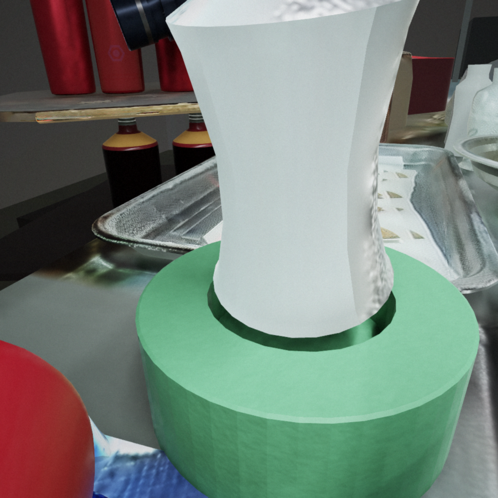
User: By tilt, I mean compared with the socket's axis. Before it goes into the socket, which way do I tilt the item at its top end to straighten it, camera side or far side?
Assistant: Far side
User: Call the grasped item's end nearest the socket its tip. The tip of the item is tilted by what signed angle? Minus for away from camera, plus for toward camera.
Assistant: -13°
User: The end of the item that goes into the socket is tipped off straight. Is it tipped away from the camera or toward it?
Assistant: away
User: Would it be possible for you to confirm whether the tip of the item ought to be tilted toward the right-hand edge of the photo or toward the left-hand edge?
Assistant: It ought to be tilted toward the left-hand edge.
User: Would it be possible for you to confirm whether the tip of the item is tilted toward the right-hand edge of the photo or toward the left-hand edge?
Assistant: It is tilted toward the right-hand edge.
